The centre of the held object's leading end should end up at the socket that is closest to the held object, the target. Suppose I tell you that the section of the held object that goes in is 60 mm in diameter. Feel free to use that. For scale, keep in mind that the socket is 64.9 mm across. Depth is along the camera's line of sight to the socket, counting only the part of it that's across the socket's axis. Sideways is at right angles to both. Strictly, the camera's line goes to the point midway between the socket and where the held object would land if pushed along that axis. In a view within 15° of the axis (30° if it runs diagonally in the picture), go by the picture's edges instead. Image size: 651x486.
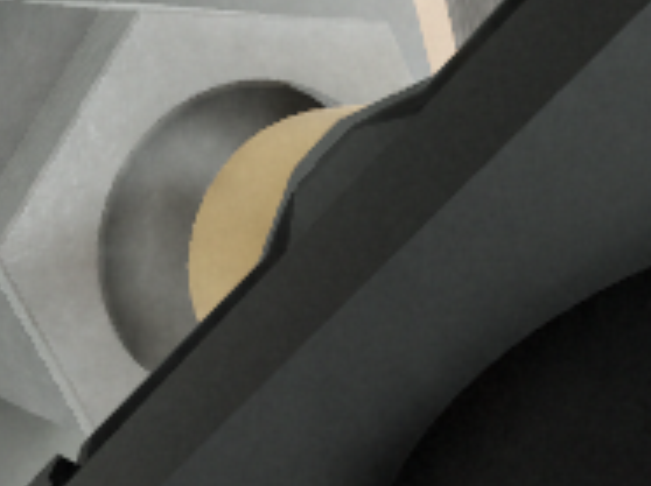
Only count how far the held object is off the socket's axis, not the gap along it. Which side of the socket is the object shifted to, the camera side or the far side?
The far side, 11.2 mm.
